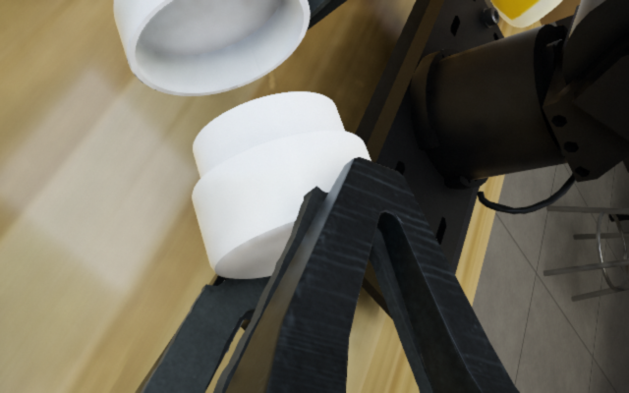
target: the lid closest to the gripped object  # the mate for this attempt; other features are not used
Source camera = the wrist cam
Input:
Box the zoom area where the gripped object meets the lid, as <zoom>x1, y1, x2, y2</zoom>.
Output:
<zoom>70, 0, 380, 310</zoom>
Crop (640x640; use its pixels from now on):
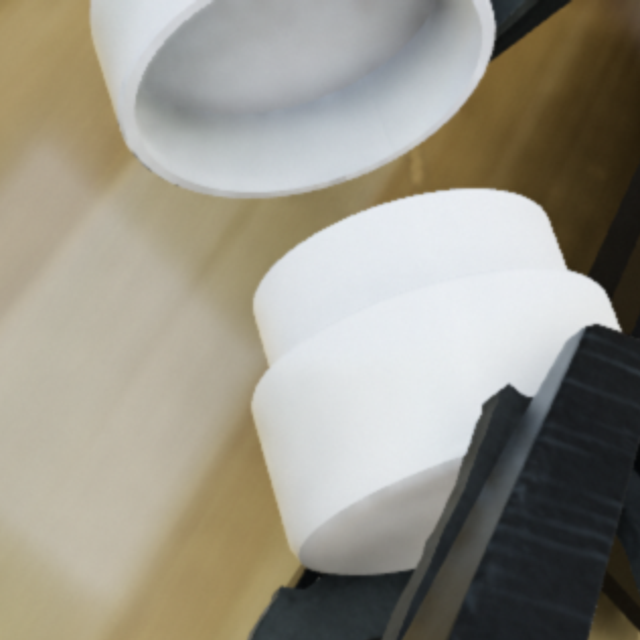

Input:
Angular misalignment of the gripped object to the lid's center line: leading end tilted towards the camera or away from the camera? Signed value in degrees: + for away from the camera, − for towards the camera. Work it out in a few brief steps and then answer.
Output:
If it were straight, the gripped object would be seen about 64° from end-on
It's seen about 65° from end-on
Its tail end leans 65 - 64 = 1° away from the camera, so its leading end points towards the camera
Answer: -1

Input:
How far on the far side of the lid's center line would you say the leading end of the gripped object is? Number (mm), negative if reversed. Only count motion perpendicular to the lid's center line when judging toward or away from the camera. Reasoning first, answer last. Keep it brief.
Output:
Leading end at (404,274), lid at (314,86)
Gap along the axis ≈ 12.7 mm
Pushed straight in, it lands at (362,163)
Its miss has a component of 88.8 px away from the camera
Scale that way ≈ 6.1 px/mm
Offset = 88.8 / 6.1 = 14.6 mm
Answer: 14.6

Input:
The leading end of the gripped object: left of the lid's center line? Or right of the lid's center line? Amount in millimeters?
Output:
1.6 mm right
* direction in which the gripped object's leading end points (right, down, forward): [-0.31, -0.90, 0.31]
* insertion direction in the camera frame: [-0.35, -0.88, 0.33]
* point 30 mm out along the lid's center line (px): (427,388)
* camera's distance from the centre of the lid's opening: 11.8 cm
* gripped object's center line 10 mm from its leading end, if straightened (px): (439,366)
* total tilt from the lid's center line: 3 deg
